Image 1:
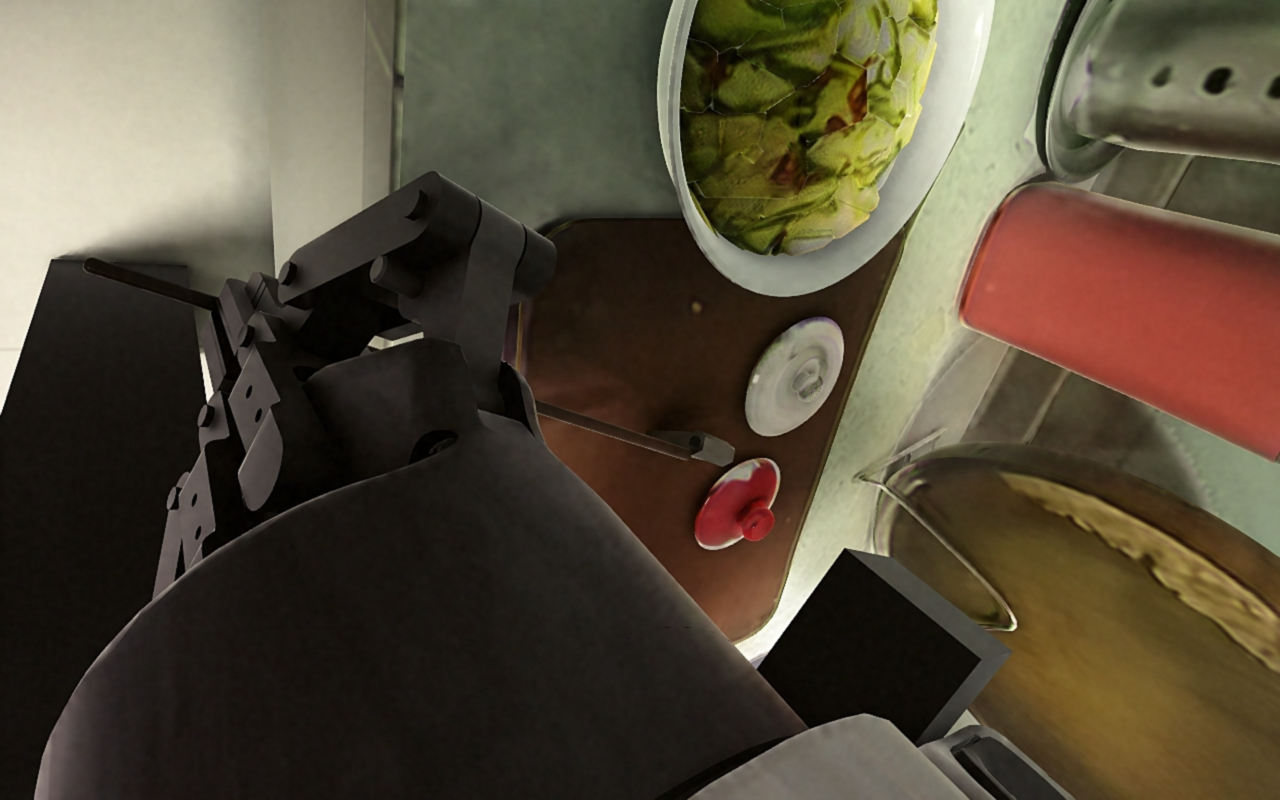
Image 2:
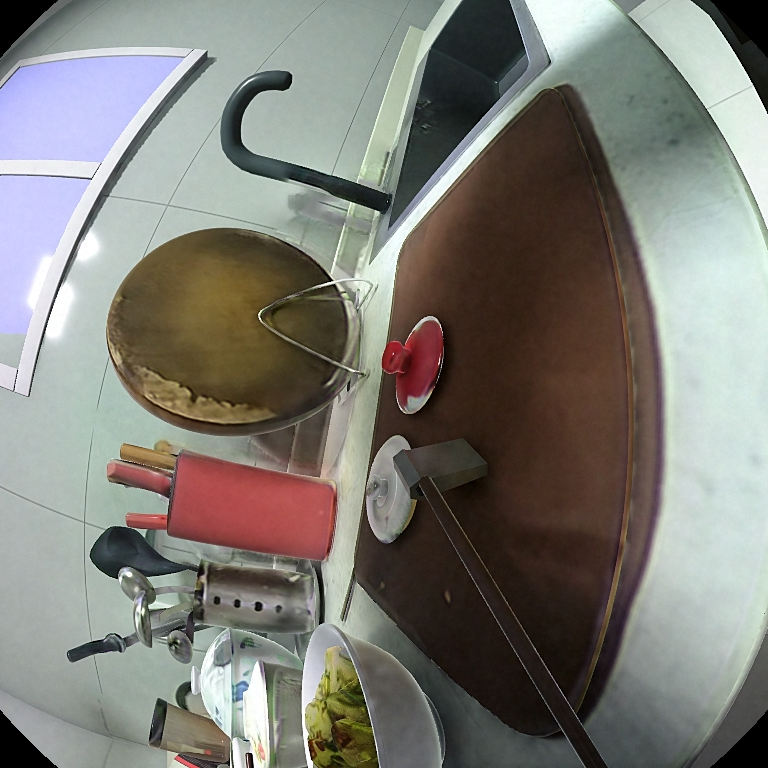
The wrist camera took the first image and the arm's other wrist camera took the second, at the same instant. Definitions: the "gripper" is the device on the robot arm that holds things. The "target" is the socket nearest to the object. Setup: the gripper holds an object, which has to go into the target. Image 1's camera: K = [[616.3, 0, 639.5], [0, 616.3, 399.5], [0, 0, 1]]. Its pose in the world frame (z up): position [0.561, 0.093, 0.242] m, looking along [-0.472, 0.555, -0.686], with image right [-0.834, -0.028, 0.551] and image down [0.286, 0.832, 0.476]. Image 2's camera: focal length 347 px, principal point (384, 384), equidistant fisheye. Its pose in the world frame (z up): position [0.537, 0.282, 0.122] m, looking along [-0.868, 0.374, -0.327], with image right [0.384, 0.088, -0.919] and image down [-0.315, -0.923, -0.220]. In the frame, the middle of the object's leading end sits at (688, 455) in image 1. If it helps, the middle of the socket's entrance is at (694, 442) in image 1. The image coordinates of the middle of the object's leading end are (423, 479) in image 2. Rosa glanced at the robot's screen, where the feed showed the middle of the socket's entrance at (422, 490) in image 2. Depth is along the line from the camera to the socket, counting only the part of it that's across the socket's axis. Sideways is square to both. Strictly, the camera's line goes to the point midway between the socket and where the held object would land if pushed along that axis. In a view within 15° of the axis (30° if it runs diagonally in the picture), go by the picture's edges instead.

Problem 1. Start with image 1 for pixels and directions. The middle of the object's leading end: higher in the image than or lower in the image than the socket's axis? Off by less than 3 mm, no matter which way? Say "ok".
Lower
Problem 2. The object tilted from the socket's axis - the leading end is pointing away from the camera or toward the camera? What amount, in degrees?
3° away
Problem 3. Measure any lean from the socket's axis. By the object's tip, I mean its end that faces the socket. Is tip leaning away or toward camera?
away
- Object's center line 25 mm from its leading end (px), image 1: (661, 446)
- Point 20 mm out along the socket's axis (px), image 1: (672, 433)
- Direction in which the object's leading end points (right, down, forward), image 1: [0.62, 0.24, 0.75]
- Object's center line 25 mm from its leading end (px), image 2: (441, 510)
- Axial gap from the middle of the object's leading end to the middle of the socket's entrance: 1.6 mm
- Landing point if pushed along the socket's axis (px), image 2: (422, 477)
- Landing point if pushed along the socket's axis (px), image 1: (690, 455)
